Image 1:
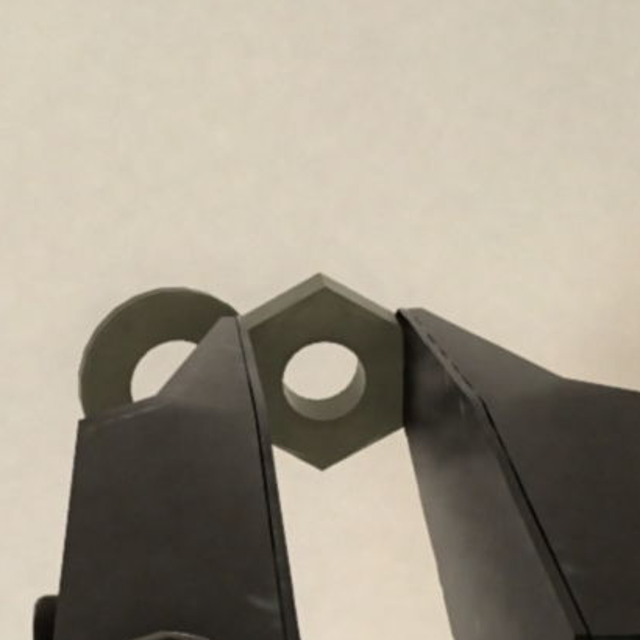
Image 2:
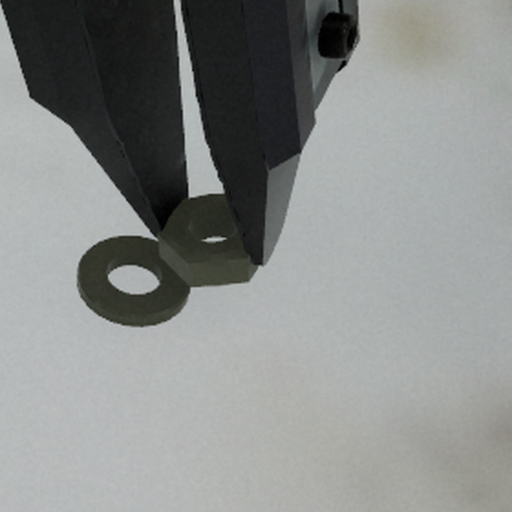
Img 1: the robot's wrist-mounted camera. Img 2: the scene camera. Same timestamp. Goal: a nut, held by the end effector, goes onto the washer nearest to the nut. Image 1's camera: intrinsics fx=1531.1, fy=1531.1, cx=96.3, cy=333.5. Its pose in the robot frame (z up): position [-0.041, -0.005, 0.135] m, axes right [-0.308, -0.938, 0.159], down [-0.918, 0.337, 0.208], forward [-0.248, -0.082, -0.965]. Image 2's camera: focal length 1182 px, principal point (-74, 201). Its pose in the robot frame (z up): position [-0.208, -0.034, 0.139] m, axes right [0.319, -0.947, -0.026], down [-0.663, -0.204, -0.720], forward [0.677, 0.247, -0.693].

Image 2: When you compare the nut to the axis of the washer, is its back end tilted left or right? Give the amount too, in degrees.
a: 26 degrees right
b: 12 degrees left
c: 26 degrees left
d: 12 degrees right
b

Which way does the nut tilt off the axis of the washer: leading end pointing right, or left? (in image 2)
right

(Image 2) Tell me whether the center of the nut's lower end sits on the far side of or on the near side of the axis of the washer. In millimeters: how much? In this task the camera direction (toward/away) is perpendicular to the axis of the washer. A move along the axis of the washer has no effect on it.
near side, 0.4 mm

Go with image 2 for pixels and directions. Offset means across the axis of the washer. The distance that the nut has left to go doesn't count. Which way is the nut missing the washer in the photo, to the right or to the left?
It's missing it to the right.

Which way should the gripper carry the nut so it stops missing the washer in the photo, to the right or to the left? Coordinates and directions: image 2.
It should carry it to the left.
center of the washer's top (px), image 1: (176, 385)
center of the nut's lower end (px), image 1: (317, 360)
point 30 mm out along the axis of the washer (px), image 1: (263, 486)
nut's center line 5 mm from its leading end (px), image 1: (322, 377)
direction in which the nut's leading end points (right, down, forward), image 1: [0.04, -0.28, 0.96]
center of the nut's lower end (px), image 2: (216, 255)
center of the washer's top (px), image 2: (134, 273)
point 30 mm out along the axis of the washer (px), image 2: (155, 125)
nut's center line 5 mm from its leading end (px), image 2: (213, 230)
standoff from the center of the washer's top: 7.6 mm
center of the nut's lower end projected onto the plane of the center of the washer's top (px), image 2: (208, 289)
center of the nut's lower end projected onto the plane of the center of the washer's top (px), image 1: (292, 341)
